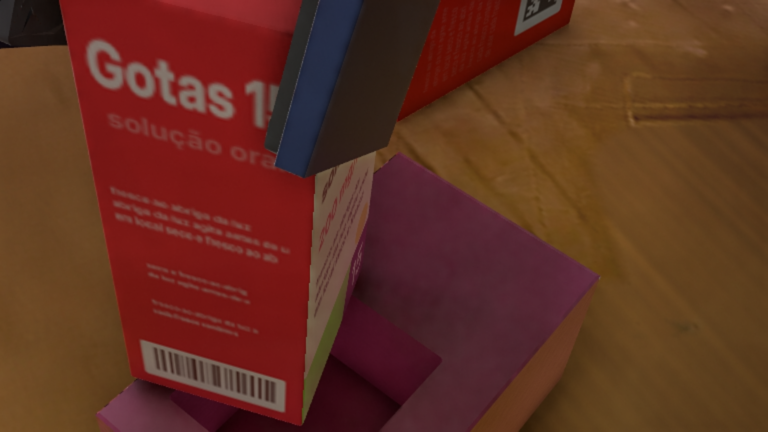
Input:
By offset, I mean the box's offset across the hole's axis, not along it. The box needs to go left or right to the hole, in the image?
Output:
Right

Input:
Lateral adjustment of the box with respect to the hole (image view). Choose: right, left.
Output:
Right

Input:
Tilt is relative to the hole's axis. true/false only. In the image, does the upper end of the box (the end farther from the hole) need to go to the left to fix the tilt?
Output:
true

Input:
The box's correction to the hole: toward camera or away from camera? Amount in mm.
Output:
Toward camera, 13.1 mm.

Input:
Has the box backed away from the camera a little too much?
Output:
Yes

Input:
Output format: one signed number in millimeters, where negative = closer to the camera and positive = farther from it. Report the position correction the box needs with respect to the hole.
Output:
-13.1

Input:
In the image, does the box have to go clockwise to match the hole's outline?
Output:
Yes.

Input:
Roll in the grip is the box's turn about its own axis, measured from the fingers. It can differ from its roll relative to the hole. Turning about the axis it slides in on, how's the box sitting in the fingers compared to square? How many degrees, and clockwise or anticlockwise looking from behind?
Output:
11.5 degrees anticlockwise

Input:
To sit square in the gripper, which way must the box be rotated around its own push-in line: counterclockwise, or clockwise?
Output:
It must be rotated clockwise, by 11.5 degrees.
